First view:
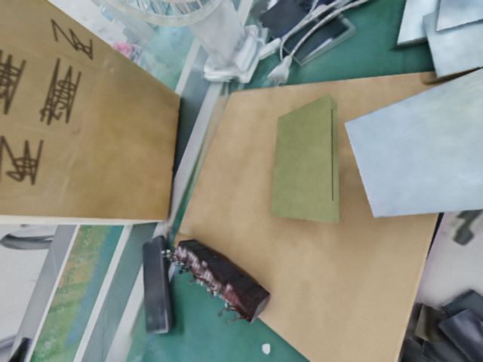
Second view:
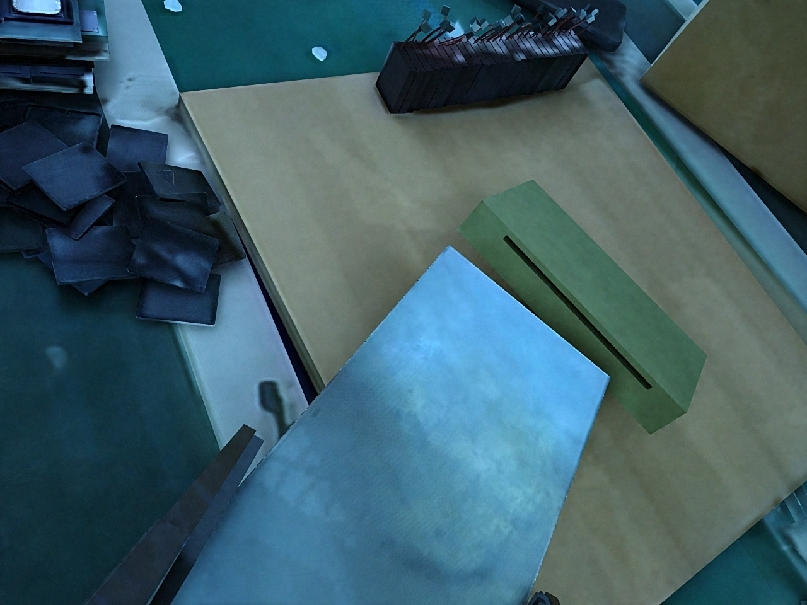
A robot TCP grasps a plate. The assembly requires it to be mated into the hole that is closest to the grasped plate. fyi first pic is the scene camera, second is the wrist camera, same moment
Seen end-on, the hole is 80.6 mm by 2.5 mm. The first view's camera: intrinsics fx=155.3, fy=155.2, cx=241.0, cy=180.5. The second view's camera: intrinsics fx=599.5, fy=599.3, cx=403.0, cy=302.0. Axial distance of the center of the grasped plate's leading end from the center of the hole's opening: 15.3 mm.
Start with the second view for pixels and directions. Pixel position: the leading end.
(528, 311)
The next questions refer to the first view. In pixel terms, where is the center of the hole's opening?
(332, 152)
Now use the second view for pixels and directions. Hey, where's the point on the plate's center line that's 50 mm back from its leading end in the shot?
(477, 398)
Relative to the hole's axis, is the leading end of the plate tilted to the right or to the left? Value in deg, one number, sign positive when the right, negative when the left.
-3
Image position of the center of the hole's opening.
(575, 310)
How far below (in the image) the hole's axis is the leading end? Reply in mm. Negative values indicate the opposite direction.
-2.1
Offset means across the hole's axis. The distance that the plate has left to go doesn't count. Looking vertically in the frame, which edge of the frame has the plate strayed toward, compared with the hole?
The top edge
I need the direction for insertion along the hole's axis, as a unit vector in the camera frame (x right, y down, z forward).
[0.53, -0.31, 0.79]
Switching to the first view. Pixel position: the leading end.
(357, 165)
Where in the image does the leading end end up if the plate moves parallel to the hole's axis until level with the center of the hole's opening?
(335, 168)
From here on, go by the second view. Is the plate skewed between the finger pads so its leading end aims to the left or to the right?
Right
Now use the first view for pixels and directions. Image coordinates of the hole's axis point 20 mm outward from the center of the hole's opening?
(361, 146)
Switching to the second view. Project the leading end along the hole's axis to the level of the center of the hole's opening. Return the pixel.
(542, 299)
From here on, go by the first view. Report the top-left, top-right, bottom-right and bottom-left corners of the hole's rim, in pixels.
(331, 109), (332, 110), (333, 200), (332, 200)
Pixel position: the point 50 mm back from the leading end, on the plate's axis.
(460, 140)
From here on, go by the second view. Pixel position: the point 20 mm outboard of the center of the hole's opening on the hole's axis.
(558, 328)
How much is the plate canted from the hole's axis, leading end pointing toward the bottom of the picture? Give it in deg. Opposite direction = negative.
-15
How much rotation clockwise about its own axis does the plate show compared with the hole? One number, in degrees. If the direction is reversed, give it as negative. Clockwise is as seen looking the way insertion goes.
-1
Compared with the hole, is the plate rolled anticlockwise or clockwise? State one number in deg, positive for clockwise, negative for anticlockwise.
-1
